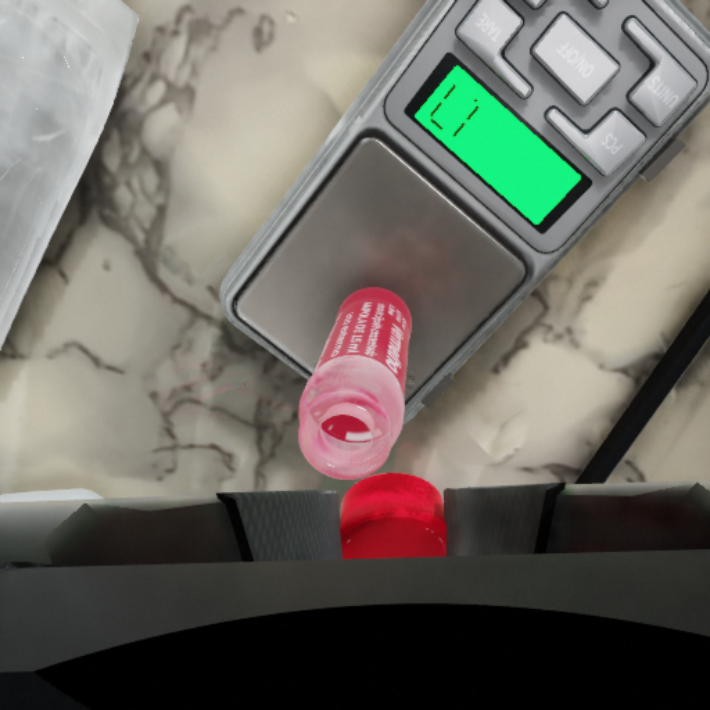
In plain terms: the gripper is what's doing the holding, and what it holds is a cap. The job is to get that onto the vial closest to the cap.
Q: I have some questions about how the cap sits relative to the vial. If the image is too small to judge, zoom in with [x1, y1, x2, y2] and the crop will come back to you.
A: [190, 340, 540, 690]
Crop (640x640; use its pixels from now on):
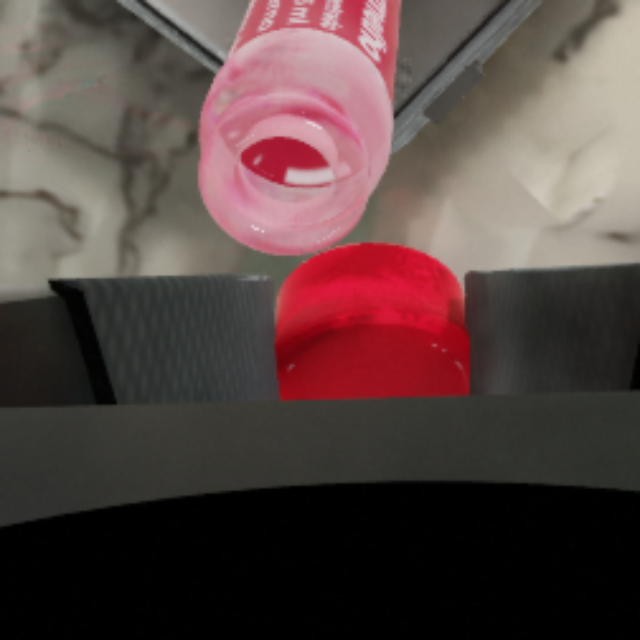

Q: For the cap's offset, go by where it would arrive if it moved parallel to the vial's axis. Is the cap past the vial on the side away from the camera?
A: Yes

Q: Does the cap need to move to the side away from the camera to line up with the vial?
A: No

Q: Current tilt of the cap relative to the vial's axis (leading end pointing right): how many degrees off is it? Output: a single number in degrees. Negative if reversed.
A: -8

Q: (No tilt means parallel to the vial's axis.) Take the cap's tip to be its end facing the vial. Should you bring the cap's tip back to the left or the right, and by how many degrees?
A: The right, 8°

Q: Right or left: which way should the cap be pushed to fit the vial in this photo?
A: It should be pushed to the left.

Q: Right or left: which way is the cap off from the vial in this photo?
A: It's off to the right.

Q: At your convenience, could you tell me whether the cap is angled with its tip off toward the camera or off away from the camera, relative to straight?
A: Toward
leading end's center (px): (370, 303)
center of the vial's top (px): (281, 186)
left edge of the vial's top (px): (196, 170)
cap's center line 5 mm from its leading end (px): (372, 351)
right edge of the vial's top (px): (368, 201)
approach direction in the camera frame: [0.11, -0.37, 0.92]
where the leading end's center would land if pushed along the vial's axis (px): (374, 257)
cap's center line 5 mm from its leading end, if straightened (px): (366, 339)
